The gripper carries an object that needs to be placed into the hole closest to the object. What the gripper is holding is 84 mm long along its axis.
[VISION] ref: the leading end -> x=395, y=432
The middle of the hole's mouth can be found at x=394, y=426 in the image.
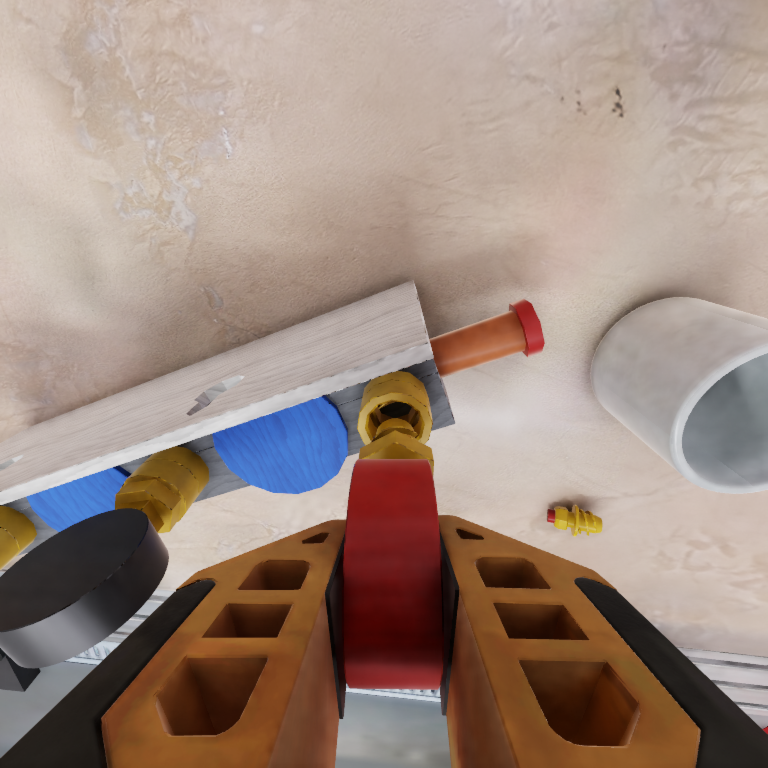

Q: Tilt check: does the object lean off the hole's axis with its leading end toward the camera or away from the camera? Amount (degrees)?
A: 1° away
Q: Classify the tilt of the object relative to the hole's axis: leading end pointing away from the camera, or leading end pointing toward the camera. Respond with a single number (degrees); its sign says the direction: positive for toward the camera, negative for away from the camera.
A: -1
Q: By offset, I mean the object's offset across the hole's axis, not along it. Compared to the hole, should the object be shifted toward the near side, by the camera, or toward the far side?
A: Toward the near side, 2.8 mm.
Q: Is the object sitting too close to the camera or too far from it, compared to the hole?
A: Too far
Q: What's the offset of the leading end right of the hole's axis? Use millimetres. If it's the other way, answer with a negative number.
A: 0.3
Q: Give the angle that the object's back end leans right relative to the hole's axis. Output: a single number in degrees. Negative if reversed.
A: 1
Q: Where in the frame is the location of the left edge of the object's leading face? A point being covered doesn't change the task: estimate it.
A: x=377, y=432
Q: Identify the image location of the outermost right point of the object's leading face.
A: x=413, y=432
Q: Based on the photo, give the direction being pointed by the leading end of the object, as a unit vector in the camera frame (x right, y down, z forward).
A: [0.02, -0.39, 0.92]
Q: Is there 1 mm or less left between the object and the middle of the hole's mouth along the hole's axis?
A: Yes
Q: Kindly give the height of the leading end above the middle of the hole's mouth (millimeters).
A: 0.2
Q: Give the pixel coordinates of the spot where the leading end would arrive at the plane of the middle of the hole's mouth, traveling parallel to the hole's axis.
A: x=395, y=432
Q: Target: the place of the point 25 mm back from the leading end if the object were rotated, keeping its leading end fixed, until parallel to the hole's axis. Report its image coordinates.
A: x=394, y=472
